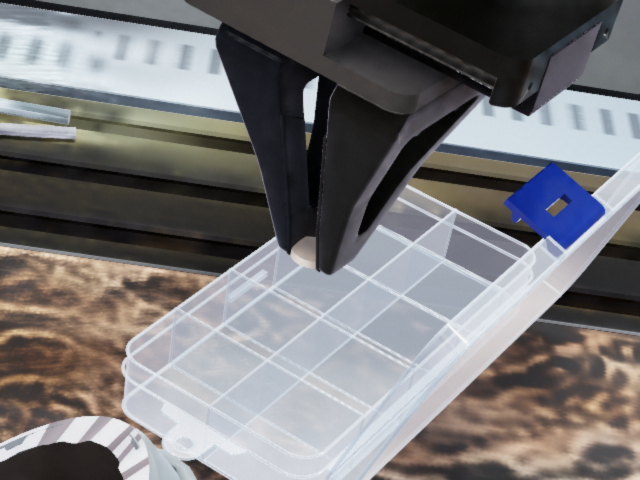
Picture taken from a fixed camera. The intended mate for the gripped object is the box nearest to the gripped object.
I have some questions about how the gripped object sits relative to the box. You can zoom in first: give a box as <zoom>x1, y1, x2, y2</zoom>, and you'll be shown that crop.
<zoom>190, 80, 490, 380</zoom>
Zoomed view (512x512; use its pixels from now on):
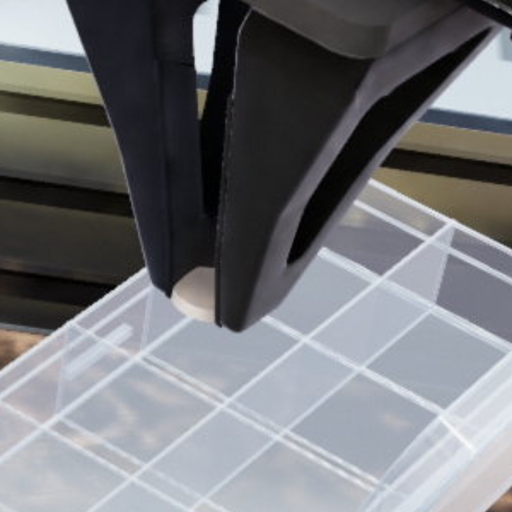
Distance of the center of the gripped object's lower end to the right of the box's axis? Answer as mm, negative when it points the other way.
2.0
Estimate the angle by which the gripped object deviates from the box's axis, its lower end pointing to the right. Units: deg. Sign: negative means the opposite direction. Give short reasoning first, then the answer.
Lower end at [204, 305]
10 mm back along its center line: [215, 257]
If it were straight, that would be at [213, 257]
The difference has a component of 1.7 px to the right
At about 6.06 px/mm, that's 1.7 / 6.06 = 0.3 mm
Its tail end leans asin(0.3 / 10) = 2° that way, so its lower end points to the left
Answer: -2
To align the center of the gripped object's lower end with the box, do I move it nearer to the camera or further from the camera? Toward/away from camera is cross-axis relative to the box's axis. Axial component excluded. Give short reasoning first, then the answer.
Lower end at [204, 305], box at [187, 331]
Gap along the axis ≈ 1.9 mm
Pushed straight in, it lands at [203, 314]
Its miss has a component of 19.7 px further from the camera
Scale that way ≈ 3.53 px/mm
Offset = 19.7 / 3.53 = 5.6 mm
Answer: nearer
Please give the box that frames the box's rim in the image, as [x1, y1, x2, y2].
[72, 263, 301, 404]
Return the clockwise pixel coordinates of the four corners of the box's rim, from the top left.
[72, 322], [156, 263], [301, 340], [221, 404]
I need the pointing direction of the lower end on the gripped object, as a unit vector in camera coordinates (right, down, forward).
[-0.18, 0.80, 0.57]
